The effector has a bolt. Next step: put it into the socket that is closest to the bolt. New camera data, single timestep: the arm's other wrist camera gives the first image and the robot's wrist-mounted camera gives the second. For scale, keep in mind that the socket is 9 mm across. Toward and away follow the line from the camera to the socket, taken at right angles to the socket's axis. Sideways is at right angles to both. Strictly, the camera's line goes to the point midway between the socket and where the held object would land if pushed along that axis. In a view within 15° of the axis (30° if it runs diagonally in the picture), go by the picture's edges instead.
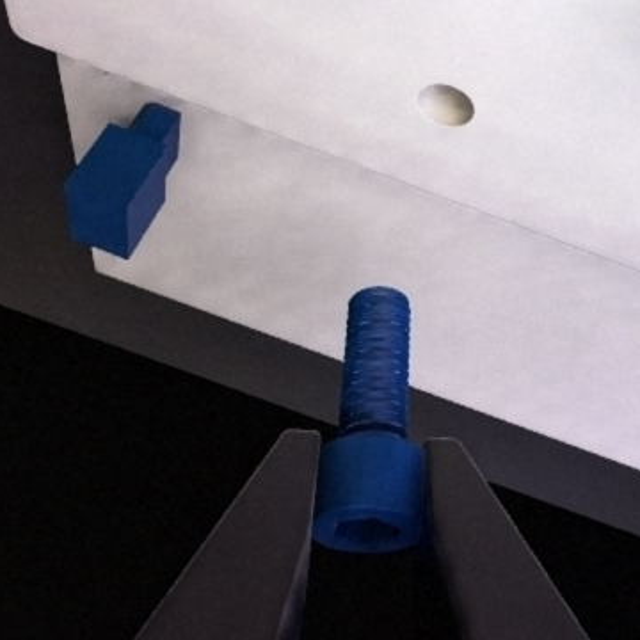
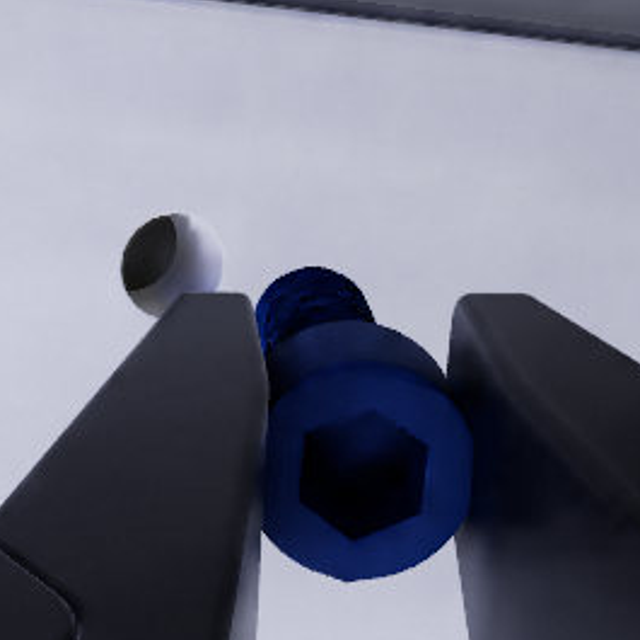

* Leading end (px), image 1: (379, 304)
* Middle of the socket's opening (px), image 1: (445, 106)
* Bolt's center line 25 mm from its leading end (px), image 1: (369, 499)
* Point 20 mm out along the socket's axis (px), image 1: (409, 204)
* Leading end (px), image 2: (310, 321)
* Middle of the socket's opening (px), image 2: (173, 266)
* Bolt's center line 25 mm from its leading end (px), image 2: (355, 451)
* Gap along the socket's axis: 35.4 mm
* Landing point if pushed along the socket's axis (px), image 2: (166, 246)
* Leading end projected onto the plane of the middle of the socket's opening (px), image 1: (447, 115)

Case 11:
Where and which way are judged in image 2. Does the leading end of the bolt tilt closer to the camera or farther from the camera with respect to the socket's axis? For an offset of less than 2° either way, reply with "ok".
Farther

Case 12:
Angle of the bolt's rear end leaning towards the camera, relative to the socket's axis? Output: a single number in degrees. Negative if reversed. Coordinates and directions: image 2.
10

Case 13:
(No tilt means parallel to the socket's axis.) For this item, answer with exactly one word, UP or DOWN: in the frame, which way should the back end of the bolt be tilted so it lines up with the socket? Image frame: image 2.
UP

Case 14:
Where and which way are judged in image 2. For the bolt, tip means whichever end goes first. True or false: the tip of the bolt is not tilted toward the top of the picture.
False

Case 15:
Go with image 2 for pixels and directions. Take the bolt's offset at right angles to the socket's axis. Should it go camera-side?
No.

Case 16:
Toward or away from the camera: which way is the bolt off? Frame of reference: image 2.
Toward the camera

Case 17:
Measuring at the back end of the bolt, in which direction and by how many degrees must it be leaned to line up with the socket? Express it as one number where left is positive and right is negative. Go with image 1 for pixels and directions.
+14°

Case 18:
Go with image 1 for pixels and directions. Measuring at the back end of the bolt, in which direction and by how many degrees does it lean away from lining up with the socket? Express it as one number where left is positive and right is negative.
-14°
